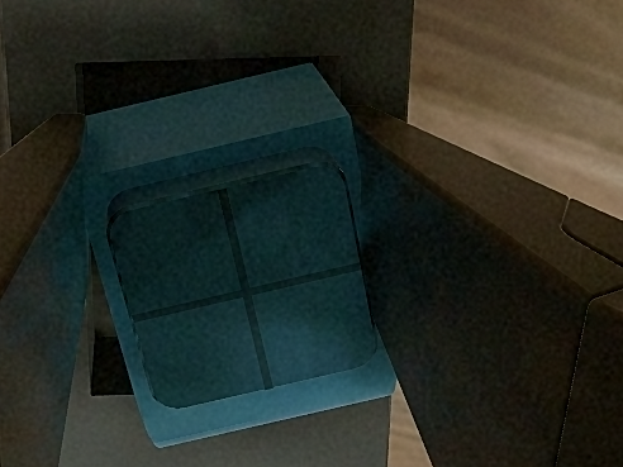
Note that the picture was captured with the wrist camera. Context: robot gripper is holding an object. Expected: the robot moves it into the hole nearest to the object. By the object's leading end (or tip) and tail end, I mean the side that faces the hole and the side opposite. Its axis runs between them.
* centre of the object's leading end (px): [232, 245]
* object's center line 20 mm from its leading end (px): [254, 332]

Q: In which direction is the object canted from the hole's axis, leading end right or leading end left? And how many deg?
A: left, 1°
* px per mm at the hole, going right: 7.1
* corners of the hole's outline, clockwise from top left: [74, 62], [342, 55], [330, 388], [90, 396]
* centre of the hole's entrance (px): [209, 234]

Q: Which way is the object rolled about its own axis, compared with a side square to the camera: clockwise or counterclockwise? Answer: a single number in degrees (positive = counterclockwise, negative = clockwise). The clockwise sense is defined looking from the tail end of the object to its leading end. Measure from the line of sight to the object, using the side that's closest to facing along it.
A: -1
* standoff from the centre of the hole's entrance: 1.0 mm

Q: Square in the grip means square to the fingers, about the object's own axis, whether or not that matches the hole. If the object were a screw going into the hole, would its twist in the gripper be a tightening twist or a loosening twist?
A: It would be a loosening twist of 12 degrees.

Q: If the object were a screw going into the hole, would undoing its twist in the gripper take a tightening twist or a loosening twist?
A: It would take a tightening twist of 12 degrees.
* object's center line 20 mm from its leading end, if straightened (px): [251, 331]
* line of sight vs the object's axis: 31°

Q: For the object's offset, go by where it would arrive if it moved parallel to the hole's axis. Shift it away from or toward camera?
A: Toward

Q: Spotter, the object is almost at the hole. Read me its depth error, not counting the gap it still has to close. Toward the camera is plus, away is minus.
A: -1.7 mm
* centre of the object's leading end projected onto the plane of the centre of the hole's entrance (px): [231, 241]

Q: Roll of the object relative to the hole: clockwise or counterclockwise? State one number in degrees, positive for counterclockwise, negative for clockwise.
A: 12

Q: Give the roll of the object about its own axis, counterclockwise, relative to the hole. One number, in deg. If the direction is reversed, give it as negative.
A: 12
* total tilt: 1°
